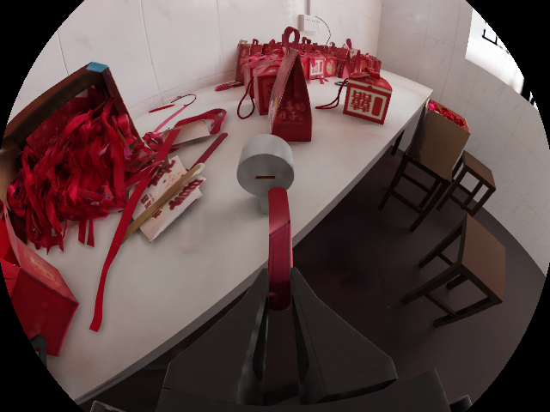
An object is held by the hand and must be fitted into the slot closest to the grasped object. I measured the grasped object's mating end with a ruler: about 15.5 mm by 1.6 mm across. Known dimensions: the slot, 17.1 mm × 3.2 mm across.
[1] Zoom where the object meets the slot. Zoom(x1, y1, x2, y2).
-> zoom(240, 170, 340, 270)
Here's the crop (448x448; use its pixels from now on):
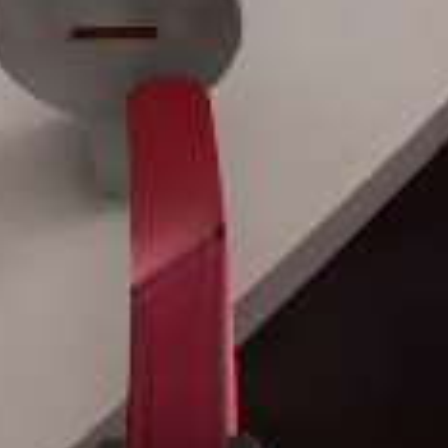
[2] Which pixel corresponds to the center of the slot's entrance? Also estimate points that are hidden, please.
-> (113, 33)
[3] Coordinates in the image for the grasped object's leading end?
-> (169, 79)
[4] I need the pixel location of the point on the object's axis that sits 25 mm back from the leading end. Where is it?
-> (170, 186)
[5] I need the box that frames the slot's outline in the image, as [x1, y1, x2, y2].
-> [68, 26, 157, 40]
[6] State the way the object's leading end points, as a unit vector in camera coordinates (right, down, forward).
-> [0.00, -0.77, 0.64]
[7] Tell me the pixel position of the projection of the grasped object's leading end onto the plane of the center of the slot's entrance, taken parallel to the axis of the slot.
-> (168, 37)
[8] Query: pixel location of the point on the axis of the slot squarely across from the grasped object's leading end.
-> (110, 75)
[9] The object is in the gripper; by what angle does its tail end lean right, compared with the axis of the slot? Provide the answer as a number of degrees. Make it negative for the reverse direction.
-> 0
